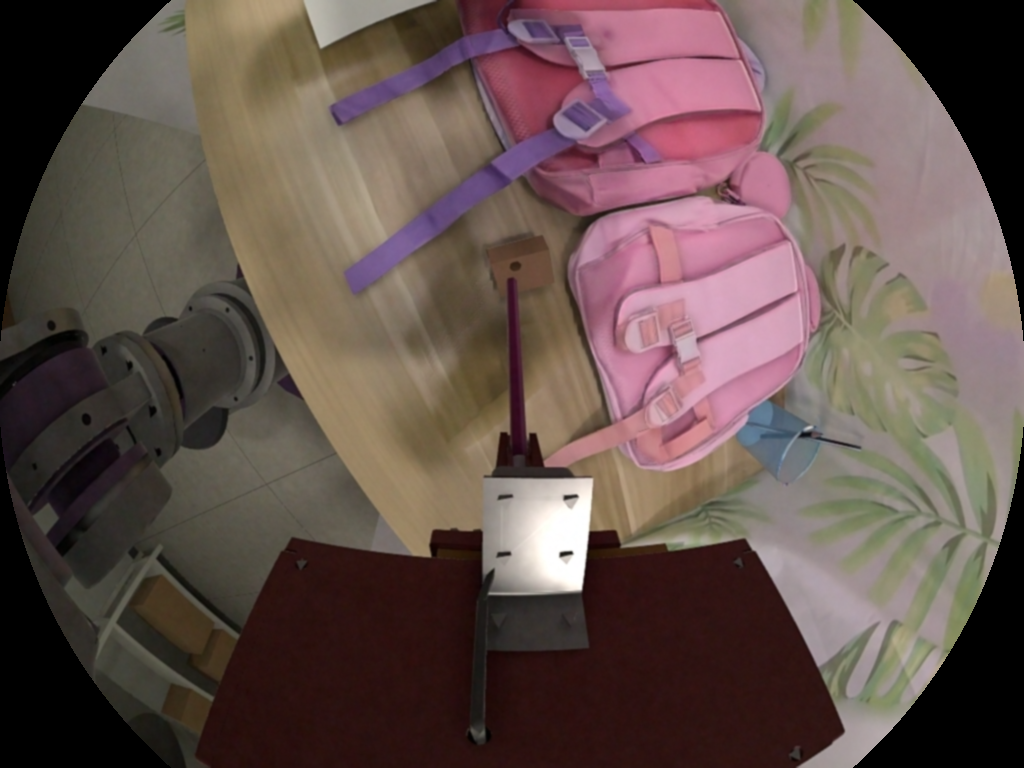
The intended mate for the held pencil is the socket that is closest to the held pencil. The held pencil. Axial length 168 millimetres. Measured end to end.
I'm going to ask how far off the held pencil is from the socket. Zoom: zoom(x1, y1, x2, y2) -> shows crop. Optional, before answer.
zoom(460, 210, 560, 310)
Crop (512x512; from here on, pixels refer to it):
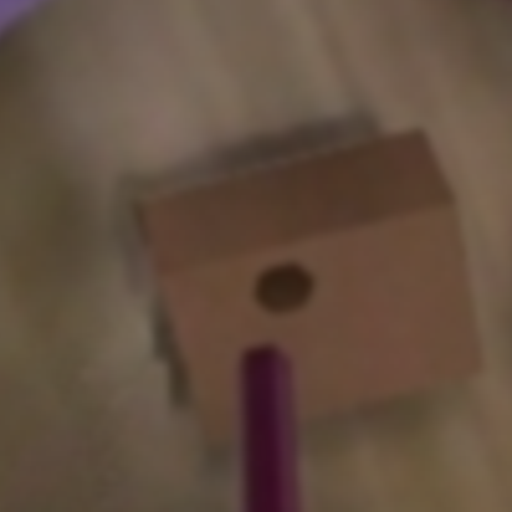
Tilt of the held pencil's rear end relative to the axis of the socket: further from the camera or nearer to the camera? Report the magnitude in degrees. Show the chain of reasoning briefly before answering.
Leading end at [263, 364]
30 mm back along its center line: [269, 487]
If it were straight, that would be at [299, 498]
The difference has a component of 16.9 px nearer to the camera
At about 5.29 px/mm, that's 16.9 / 5.29 = 3.2 mm
Its rear end leans asin(3.2 / 30) = 6° that way, so its leading end points further from the camera
Answer: 6° nearer
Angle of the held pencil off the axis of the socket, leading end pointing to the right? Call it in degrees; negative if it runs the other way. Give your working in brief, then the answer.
Leading end at [263, 364]
30 mm back along its center line: [269, 487]
If it were straight, that would be at [299, 498]
The difference has a component of 25.9 px to the left
At about 7.35 px/mm, that's 25.9 / 7.35 = 3.5 mm
Its rear end leans asin(3.5 / 30) = 7° that way, so its leading end points to the right
Answer: 7
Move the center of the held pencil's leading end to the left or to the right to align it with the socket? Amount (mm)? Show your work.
Leading end at [263, 364], socket at [284, 288]
Gap along the axis ≈ 24.8 mm
Pushed straight in, it lands at [237, 269]
Its miss has a component of 39.2 px to the left
Scale that way ≈ 6.3 px/mm
Offset = 39.2 / 6.3 = 6.2 mm
Answer: 6.2 mm right
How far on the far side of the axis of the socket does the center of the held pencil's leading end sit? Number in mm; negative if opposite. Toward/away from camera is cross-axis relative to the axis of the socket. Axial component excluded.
-6.2
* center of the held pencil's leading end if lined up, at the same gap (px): [312, 383]
